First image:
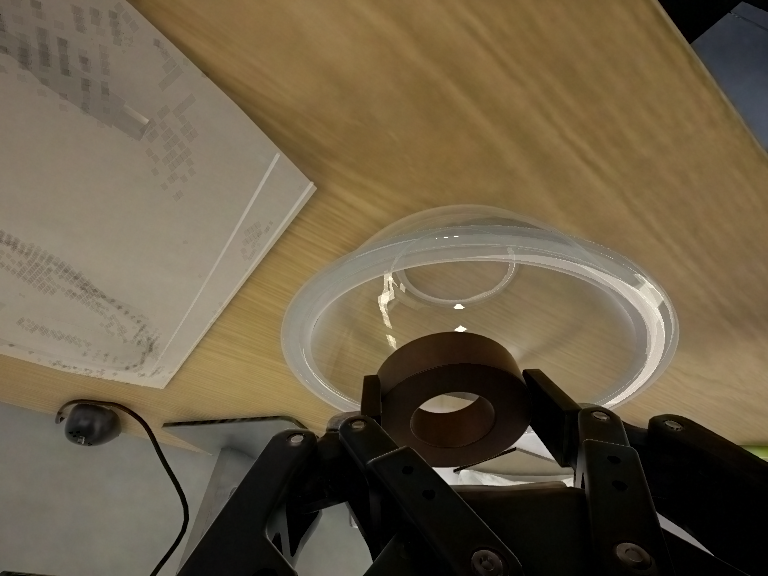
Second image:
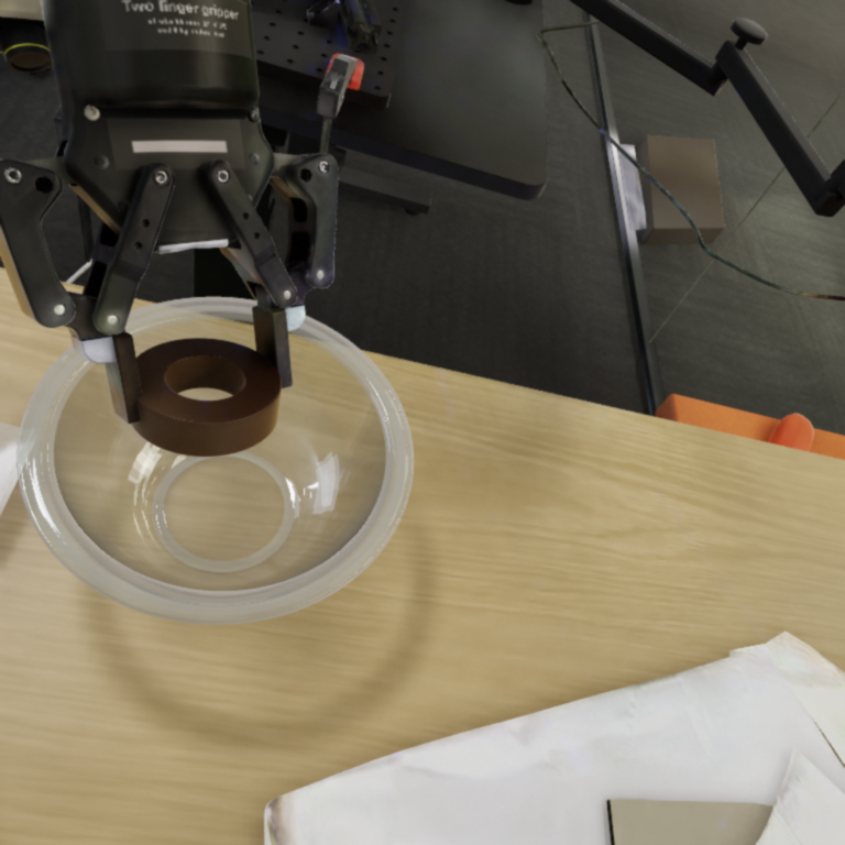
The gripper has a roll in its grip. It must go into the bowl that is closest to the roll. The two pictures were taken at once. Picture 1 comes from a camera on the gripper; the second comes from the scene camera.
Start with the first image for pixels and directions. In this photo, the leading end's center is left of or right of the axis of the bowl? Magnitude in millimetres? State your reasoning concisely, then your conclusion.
Leading end at [445, 386], bowl at [461, 375]
Gap along the axis ≈ 11.6 mm
Pushed straight in, it lands at [444, 364]
Its miss has a component of 16.3 px left
Scale that way ≈ 2.1 px/mm
Offset = 16.3 / 2.1 = 7.8 mm
Answer: left, 7.8 mm
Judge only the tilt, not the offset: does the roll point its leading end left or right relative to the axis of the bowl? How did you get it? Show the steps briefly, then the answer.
Leading end at [445, 386]
10 mm back along its center line: [449, 404]
If it were straight, that would be at [445, 408]
The difference has a component of 3.7 px right
At about 2.34 px/mm, that's 3.7 / 2.34 = 1.6 mm
Its back end leans asin(1.6 / 10) = 9° that way, so its leading end points left
Answer: left
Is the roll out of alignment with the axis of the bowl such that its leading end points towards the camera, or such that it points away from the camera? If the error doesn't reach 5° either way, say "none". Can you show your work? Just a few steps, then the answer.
Leading end at [445, 386]
10 mm back along its center line: [449, 404]
If it were straight, that would be at [445, 408]
The difference has a component of 2.6 px towards the camera
At about 0.97 px/mm, that's 2.6 / 0.97 = 2.7 mm
Its back end leans asin(2.7 / 10) = 16° that way, so its leading end points away from the camera
Answer: away
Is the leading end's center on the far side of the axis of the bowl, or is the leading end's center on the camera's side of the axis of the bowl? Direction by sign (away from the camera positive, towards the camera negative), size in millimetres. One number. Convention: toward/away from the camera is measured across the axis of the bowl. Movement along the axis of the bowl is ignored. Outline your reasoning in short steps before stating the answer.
The first image: leading end at [445, 386], bowl at [461, 375]
The second image: leading end at [205, 410], bowl at [231, 434]
Let g be the gap along the axis, d the offset away from the first image's camera, and s the offset to the right in the first image
s ≈ -7.7 mm
In the first image it looks 5.2 mm out along the axis: 0.88 g + 0.47 d + 0.01 s = 5.2
In the second image it looks 9.7 mm out along the axis: 0.54 g - 0.68 d + 0.49 s = 9.7
Solving: g = 11.6 mm, d = -10.6 mm
Answer: -10.6
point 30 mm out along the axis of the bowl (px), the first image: [465, 437]
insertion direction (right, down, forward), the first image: [0.09, -0.75, 0.65]
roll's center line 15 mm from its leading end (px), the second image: [206, 383]
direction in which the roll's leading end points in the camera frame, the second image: [-0.20, 0.79, 0.59]
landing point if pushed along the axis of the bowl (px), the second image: [204, 424]
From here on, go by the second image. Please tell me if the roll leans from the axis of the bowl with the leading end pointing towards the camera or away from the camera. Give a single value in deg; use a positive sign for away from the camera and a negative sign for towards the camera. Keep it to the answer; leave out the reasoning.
-18
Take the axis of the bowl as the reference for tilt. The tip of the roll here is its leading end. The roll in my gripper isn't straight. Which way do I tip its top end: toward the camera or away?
Toward the camera.
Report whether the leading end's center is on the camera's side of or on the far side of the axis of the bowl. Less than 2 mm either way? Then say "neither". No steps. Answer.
far side
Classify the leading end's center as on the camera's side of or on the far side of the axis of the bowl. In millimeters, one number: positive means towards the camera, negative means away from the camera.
-4.5
